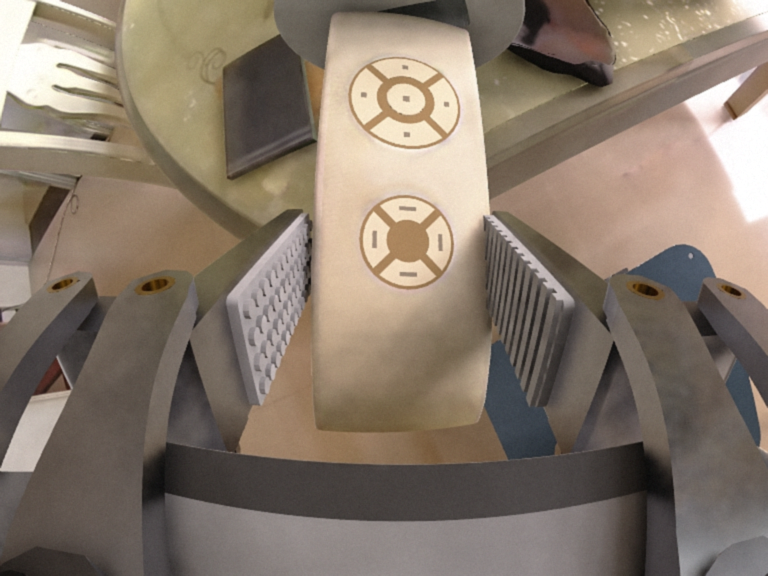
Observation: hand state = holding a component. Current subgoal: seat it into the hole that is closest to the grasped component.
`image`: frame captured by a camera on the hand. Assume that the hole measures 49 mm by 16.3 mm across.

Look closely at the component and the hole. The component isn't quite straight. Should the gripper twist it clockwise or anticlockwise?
anticlockwise

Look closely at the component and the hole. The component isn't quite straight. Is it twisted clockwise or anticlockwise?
clockwise

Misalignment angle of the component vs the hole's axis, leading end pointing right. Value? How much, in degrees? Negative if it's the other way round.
1

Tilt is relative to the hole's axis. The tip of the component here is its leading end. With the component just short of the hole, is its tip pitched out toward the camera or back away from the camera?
Back away from the camera

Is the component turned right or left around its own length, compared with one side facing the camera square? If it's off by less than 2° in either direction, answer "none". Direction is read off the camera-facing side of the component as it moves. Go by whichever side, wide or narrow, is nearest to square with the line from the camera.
Right

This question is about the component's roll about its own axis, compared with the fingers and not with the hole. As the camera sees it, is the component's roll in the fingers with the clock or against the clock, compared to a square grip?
with the clock

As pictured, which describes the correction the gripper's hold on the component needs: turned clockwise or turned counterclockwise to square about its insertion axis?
It needs to be turned counterclockwise.

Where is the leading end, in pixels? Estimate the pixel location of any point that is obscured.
[399, 25]

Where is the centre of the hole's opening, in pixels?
[399, 22]

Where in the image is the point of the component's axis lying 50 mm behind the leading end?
[400, 146]

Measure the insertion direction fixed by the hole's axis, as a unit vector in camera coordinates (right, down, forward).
[0.00, -1.00, 0.03]

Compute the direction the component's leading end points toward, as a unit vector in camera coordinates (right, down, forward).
[0.01, -1.00, 0.06]

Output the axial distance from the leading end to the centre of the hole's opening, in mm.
2.1 mm

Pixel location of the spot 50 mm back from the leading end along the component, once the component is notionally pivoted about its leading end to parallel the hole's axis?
[402, 148]

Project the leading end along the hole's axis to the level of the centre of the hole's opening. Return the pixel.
[399, 21]

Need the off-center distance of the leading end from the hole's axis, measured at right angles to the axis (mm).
0.3 mm
